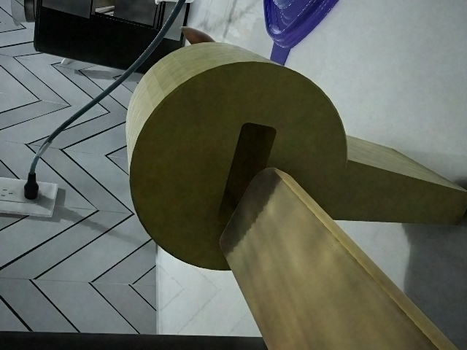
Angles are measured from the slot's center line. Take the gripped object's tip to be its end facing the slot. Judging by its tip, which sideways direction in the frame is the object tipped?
Right
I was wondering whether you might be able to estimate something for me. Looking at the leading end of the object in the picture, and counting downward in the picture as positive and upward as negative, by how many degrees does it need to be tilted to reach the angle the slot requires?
-3°
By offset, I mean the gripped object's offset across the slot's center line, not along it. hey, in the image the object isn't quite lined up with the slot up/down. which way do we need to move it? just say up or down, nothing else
up
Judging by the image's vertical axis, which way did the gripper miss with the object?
Down
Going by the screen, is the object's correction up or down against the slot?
The correction is up on the screen.
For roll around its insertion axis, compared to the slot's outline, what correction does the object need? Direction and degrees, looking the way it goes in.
Counterclockwise 16°
